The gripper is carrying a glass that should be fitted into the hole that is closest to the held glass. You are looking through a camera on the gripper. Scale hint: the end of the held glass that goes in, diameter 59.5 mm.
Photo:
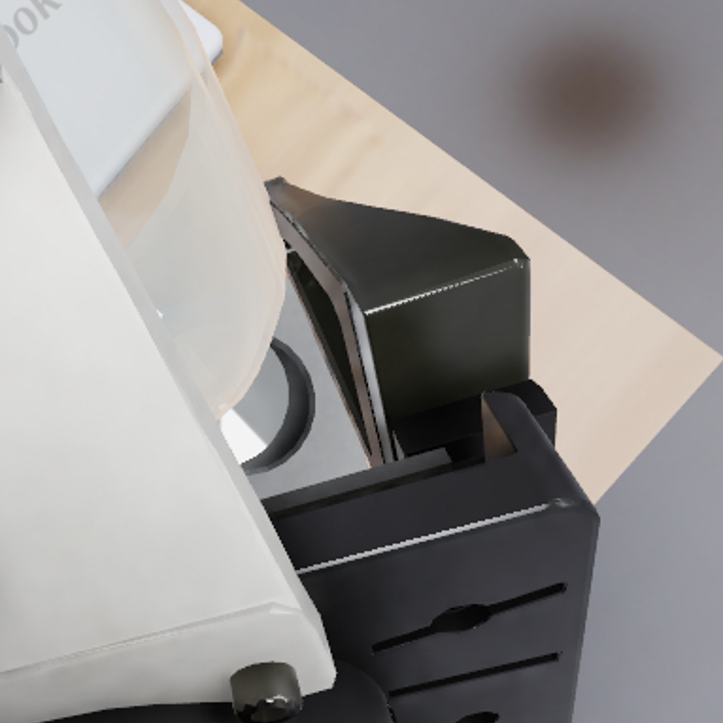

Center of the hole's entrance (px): (241, 401)
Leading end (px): (214, 393)
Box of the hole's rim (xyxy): [168, 328, 315, 475]
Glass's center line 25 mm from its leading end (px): (204, 381)
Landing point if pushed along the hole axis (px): (216, 394)
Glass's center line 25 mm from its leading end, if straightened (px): (211, 391)
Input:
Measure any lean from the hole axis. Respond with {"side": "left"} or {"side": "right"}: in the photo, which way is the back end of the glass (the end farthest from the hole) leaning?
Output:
{"side": "left"}
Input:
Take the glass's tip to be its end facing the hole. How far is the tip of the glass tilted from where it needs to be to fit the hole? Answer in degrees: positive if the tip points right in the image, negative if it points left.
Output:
+6°
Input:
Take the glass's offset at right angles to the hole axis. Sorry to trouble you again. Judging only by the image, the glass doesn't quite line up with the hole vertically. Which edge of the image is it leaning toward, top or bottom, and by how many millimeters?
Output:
Top, 2.8 mm
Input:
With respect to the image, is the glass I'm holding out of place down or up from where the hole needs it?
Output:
up
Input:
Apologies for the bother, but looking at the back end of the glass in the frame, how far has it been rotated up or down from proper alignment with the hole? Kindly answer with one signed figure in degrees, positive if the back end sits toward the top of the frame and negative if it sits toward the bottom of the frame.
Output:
+9°
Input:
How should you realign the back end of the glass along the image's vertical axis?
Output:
Tilt it down
